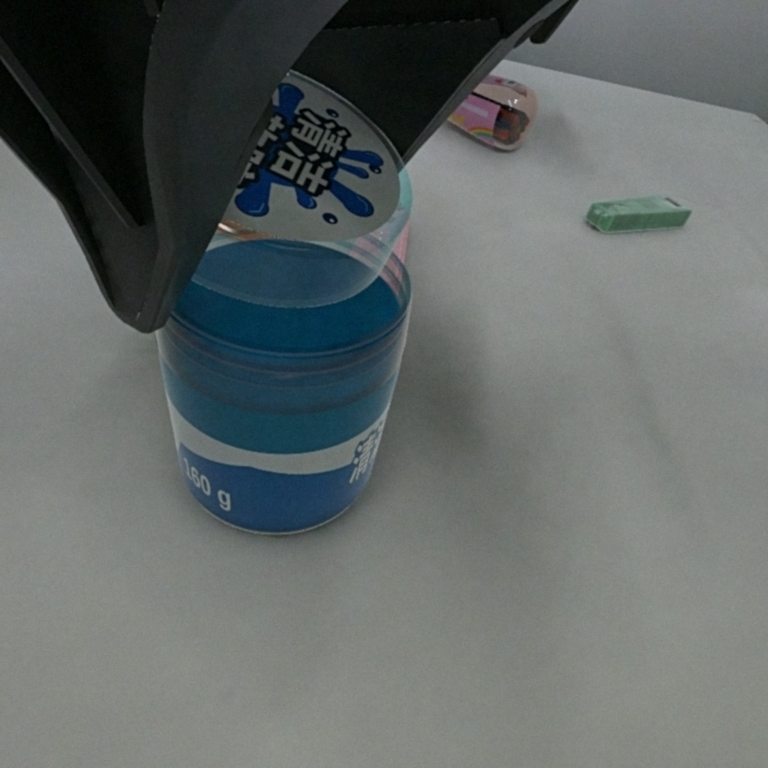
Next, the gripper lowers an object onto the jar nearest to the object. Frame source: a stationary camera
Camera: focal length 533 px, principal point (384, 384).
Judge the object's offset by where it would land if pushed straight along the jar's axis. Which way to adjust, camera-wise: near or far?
Near.

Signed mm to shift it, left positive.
-6.7 mm

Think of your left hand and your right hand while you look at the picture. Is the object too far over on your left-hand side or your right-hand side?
It's too far over on the left-hand side.

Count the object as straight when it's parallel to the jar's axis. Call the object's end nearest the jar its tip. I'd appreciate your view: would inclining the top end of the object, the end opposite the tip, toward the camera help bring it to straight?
No

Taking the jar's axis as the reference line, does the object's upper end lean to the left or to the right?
Right
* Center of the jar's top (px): (288, 268)
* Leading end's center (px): (262, 199)
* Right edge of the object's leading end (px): (388, 233)
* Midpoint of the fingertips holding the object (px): (277, 274)
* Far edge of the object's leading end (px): (272, 122)
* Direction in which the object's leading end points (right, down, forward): [-0.39, 0.52, 0.76]
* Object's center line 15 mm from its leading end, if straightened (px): (263, 135)
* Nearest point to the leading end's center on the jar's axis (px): (291, 217)
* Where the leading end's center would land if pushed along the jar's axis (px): (262, 251)
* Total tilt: 17°
